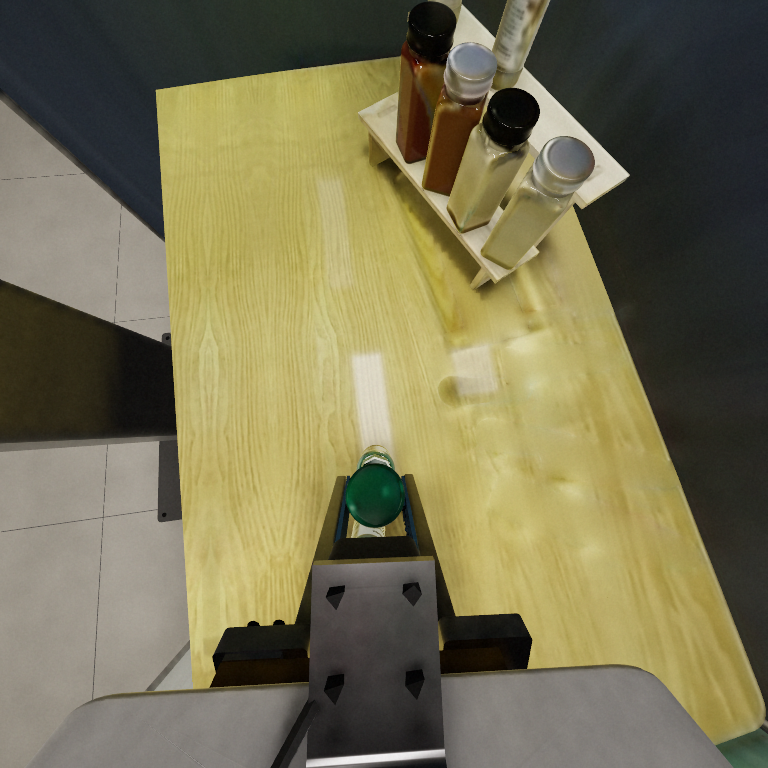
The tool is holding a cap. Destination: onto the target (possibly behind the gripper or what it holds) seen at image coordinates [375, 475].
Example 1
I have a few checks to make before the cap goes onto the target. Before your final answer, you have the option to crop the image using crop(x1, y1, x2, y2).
crop(320, 430, 440, 550)
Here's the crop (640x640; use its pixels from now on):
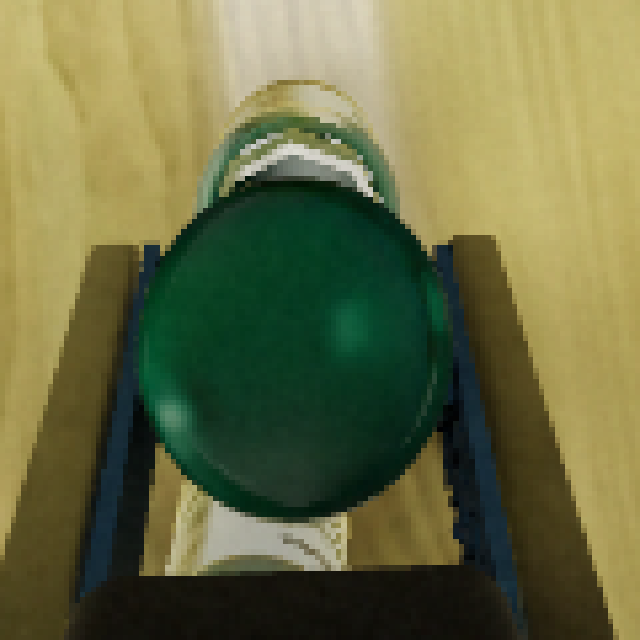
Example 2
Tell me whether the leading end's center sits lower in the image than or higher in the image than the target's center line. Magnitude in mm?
8.4 mm lower
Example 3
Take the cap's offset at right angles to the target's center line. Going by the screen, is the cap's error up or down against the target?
The error is down on the screen.
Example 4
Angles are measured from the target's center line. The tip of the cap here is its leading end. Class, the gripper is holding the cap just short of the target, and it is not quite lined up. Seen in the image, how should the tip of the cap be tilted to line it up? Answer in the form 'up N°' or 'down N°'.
up 23°
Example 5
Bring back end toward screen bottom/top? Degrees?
Toward screen bottom, 23°
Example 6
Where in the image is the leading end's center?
(295, 365)
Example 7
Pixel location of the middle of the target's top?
(297, 240)
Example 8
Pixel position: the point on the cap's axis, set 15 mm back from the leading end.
(295, 347)
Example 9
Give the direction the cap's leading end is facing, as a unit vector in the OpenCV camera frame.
[-0.03, 0.54, 0.84]
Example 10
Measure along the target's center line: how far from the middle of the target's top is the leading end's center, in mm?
Hard to tell from nearly end-on: about 21 to 43 mm. A look from the side would settle it.
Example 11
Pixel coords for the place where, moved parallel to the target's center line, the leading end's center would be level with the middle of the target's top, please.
(296, 299)
